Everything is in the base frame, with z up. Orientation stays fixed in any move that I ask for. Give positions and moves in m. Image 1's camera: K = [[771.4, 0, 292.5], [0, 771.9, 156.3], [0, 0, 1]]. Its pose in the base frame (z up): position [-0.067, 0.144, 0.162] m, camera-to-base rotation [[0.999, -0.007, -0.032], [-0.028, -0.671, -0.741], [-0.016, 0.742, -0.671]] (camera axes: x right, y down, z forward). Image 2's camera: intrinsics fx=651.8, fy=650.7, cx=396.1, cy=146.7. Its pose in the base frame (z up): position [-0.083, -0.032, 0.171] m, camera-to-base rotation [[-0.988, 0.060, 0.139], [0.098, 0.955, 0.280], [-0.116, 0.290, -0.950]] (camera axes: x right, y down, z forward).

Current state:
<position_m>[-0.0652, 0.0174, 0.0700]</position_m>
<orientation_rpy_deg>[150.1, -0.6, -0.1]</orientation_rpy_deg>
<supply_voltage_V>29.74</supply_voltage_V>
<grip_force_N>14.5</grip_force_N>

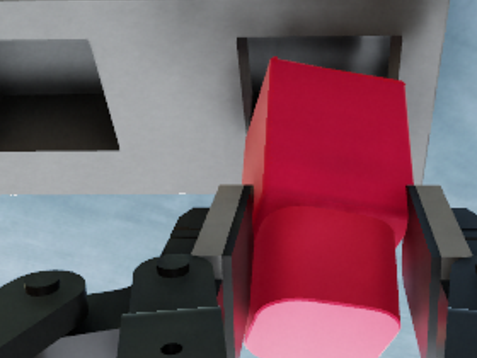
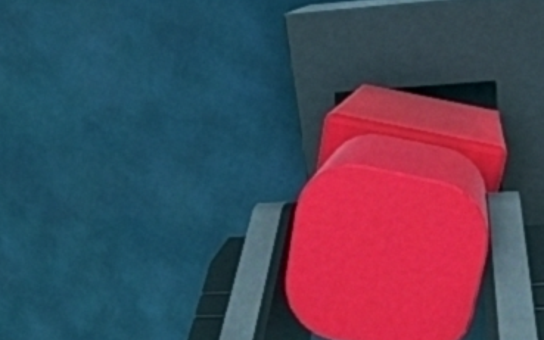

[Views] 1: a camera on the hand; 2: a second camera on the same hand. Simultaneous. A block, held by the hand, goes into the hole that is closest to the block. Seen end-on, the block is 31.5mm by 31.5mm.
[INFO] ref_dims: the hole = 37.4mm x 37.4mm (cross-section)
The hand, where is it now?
[-0.0652, 0.0174, 0.0700]
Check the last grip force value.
14.5 N
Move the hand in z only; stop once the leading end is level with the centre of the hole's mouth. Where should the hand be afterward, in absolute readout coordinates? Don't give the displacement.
[-0.0652, 0.0174, 0.0660]
